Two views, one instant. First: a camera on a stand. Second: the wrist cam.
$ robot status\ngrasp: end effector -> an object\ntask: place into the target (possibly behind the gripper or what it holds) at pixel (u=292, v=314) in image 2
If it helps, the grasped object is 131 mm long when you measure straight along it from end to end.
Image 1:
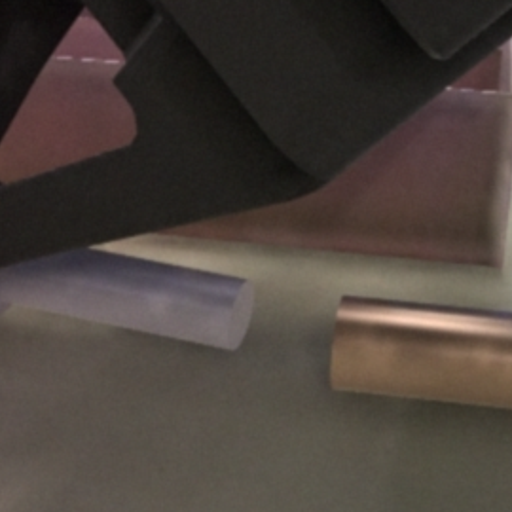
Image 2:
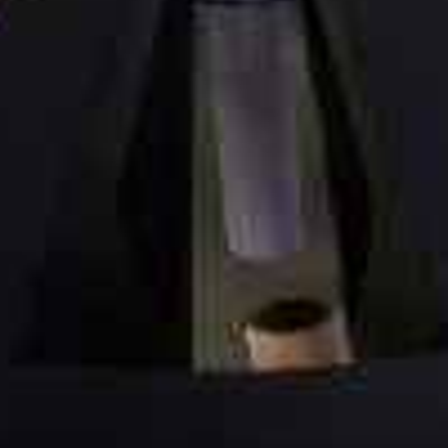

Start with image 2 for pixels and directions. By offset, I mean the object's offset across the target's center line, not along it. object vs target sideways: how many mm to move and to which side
1.9 mm, right
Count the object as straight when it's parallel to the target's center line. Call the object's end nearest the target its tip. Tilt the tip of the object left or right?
Right
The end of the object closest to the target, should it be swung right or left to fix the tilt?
It should be swung right.
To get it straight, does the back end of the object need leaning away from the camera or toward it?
Away from the camera
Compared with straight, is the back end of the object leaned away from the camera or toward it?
Toward the camera
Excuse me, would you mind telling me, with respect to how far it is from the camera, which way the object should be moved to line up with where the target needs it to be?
Farther from the camera
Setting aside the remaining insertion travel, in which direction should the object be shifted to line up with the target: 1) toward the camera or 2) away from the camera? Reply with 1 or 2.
2
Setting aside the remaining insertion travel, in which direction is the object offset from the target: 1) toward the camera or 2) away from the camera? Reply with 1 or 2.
1
